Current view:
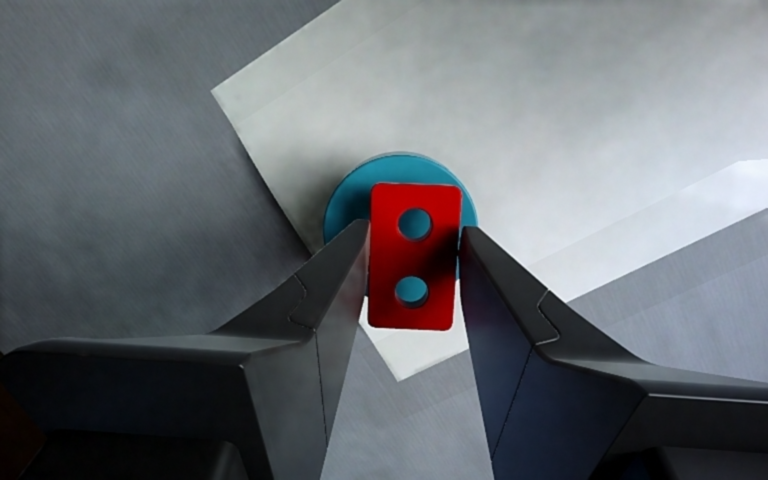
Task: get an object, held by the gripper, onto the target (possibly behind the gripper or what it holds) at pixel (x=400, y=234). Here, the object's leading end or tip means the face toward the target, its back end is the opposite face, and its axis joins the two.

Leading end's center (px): (412, 254)
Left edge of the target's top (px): (322, 240)
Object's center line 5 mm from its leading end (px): (412, 258)
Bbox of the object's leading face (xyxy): [368, 181, 458, 322]
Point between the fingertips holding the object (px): (410, 238)
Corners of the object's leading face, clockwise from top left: (372, 181), (458, 184), (449, 322), (368, 319)
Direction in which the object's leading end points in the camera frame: [0.03, -0.19, 0.98]
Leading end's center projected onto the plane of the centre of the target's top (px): (410, 243)
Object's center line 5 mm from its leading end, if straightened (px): (412, 260)
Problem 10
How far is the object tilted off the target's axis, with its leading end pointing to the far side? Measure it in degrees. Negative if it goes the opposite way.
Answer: 7
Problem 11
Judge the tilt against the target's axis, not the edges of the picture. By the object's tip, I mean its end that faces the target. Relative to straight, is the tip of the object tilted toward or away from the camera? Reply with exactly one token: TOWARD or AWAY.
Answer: AWAY
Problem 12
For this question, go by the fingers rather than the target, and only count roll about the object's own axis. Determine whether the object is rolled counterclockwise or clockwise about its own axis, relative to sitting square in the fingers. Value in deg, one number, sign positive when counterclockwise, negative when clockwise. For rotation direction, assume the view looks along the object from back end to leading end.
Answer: 1
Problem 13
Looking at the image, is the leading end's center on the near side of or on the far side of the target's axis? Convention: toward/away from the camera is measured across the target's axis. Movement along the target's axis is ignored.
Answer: Far side
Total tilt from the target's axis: 7 deg
